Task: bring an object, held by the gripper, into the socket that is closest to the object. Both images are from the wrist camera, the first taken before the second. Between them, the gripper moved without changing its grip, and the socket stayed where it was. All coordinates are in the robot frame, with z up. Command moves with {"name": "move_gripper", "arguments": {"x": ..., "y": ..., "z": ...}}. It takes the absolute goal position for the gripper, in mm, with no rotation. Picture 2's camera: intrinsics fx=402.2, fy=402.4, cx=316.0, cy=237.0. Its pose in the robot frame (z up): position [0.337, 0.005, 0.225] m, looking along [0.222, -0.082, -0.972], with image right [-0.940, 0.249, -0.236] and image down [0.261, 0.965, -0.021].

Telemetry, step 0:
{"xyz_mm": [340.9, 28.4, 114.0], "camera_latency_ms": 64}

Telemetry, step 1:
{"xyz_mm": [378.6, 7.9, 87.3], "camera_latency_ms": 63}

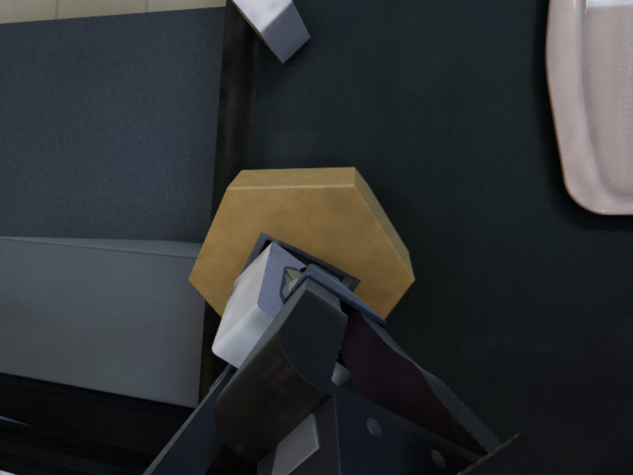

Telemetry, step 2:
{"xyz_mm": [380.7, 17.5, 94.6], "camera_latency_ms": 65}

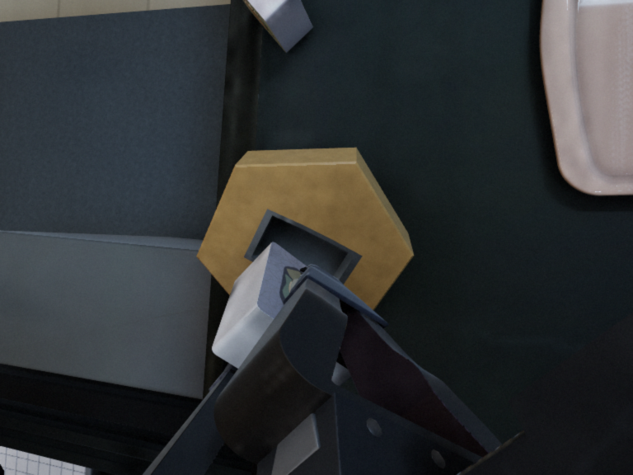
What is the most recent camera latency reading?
65 ms
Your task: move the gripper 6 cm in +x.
{"name": "move_gripper", "arguments": {"x": 440.7, "y": 17.5, "z": 94.6}}
